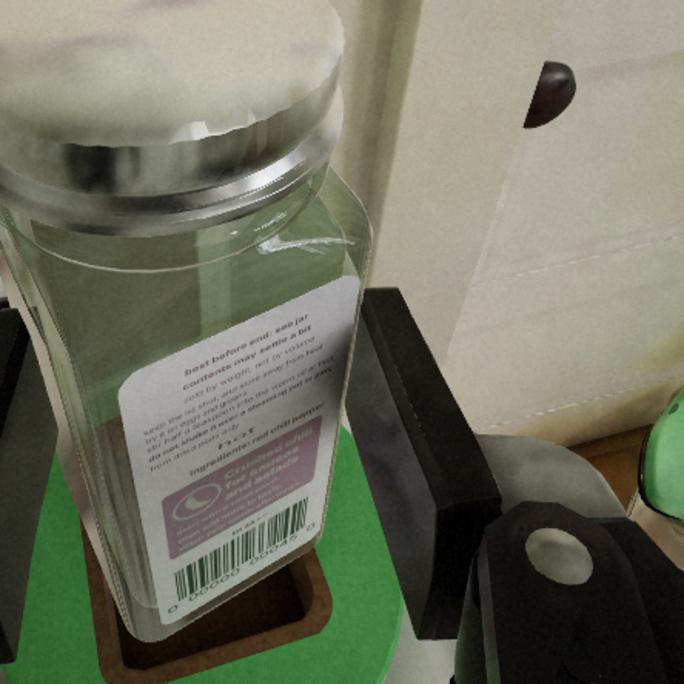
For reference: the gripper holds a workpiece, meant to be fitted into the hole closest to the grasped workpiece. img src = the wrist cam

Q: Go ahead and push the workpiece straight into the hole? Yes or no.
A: No. Twist the workpiece 14 degrees clockwise, as seen from its rear end. Then guide it straight in.
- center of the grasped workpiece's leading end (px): (189, 501)
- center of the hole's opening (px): (195, 538)
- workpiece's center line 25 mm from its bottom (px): (183, 434)
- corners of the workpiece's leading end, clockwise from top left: (61, 466), (226, 385), (330, 540), (140, 657)
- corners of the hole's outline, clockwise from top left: (87, 474), (257, 428), (322, 613), (117, 678)
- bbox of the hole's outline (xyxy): [87, 428, 322, 678]
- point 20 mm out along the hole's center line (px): (190, 496)
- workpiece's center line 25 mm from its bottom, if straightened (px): (181, 438)
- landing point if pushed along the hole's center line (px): (194, 538)
